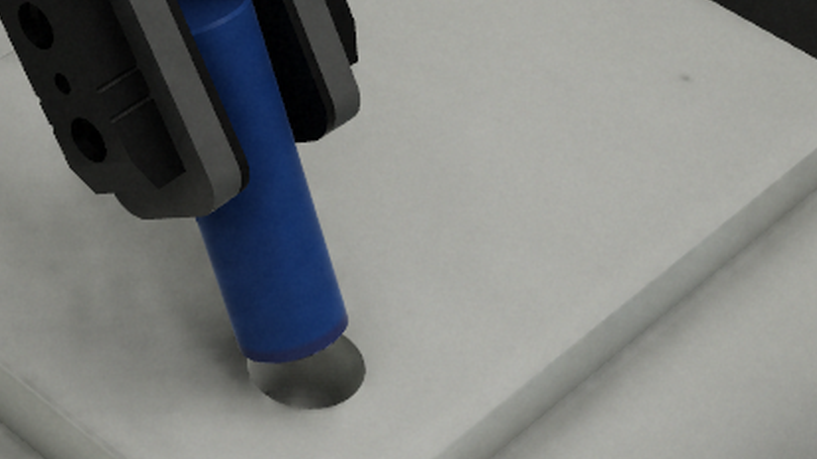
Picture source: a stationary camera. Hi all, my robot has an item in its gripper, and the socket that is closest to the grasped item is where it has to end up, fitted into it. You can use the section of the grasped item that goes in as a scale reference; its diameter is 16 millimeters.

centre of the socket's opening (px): (306, 364)
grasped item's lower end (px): (294, 335)
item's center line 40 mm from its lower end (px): (213, 79)
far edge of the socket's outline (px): (311, 323)
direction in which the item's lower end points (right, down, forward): [0.28, 0.86, 0.43]
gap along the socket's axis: 8 mm
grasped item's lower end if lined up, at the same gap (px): (311, 326)
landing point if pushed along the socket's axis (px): (289, 373)
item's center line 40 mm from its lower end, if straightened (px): (322, 116)
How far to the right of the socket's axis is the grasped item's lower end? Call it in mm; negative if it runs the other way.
-2
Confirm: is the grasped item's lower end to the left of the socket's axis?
yes
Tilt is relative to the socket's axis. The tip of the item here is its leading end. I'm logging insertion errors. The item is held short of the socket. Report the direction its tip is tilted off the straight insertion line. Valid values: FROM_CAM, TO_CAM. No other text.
TO_CAM
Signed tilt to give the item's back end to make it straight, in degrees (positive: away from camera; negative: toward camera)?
-16°
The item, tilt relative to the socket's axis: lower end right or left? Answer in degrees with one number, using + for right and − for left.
+22
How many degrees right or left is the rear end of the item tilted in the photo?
22° left.
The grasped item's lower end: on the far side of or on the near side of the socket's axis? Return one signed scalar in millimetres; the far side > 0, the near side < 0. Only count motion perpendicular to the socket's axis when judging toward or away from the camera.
-2
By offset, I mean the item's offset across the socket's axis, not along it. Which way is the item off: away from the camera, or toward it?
toward
